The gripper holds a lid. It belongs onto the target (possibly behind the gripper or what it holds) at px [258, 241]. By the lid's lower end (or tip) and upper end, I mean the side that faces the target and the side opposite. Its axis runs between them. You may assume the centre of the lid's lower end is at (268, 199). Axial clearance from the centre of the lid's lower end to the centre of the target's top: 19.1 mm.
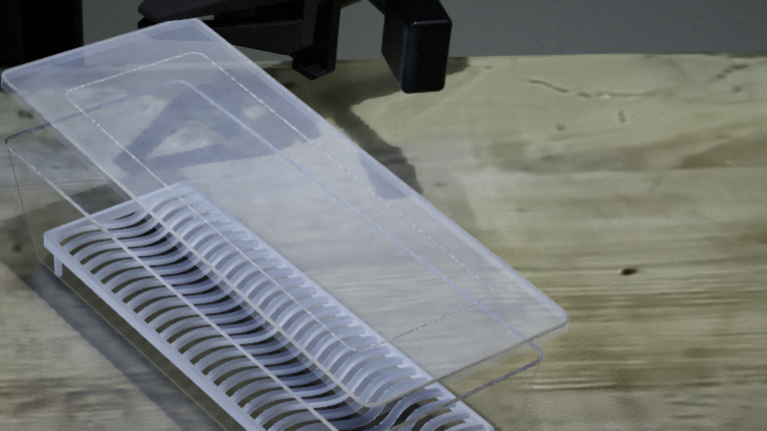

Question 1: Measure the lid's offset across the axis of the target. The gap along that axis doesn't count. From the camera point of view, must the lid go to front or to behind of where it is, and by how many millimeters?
To front, 5 mm
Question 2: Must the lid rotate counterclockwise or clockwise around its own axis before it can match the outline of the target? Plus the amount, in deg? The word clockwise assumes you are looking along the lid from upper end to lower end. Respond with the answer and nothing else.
0°
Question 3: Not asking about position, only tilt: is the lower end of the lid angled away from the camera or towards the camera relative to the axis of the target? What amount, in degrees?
1° away
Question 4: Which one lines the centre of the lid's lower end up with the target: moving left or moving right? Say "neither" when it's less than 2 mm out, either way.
left
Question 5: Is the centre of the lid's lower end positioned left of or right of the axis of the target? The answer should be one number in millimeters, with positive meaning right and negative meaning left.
4
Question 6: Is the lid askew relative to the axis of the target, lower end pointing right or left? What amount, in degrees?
3° left
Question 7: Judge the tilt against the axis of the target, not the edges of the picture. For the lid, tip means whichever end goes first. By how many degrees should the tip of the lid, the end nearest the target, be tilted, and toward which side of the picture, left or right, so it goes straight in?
3° to the right
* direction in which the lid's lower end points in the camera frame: [-0.09, 0.81, 0.58]
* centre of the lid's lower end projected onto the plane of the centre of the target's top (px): (268, 235)
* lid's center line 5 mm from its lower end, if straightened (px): (269, 190)
